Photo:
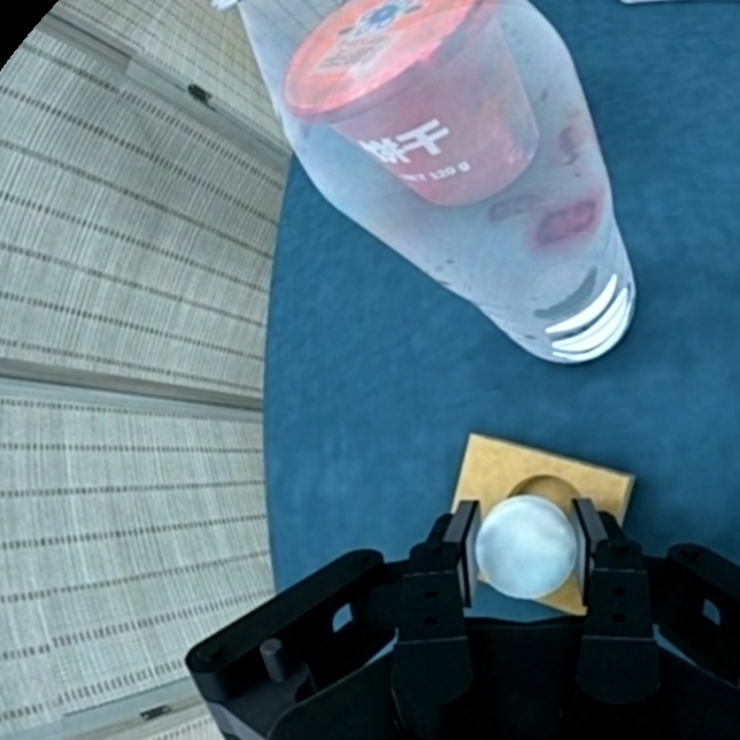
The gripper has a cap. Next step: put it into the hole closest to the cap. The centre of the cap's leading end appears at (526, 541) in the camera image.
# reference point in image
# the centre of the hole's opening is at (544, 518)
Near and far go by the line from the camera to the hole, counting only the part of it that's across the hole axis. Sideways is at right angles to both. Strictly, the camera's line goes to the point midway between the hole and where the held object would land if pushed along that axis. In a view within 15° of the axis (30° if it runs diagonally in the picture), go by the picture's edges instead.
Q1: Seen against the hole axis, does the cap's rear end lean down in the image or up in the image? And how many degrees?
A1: Down, 8°

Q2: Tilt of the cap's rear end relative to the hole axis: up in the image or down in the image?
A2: Down

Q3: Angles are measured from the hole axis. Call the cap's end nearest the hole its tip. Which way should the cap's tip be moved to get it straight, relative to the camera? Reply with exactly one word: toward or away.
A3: toward

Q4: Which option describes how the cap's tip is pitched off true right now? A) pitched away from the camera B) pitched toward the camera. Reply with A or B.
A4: A

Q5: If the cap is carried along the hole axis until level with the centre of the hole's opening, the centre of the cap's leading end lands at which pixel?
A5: (548, 530)

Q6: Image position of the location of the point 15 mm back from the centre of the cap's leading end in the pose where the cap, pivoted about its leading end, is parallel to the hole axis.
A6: (511, 548)
